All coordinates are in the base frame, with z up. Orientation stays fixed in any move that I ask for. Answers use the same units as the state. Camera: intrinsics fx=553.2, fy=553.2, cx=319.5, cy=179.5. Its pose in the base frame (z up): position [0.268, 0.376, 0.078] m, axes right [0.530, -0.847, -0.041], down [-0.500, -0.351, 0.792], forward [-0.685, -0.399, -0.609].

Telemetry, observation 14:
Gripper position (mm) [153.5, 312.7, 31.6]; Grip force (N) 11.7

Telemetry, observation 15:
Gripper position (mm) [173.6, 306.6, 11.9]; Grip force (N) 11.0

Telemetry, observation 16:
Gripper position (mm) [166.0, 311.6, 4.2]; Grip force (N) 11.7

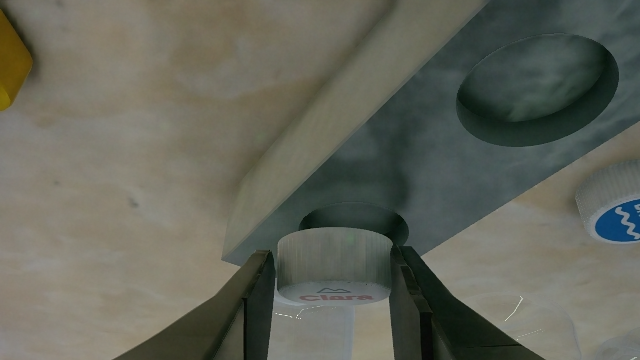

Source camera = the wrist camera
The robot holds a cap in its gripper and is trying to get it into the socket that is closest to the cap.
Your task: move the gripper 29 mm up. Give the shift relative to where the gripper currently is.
[0.0, 0.0, 29.0]

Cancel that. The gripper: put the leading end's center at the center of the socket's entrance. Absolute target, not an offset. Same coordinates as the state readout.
[164.1, 304.5, -3.3]
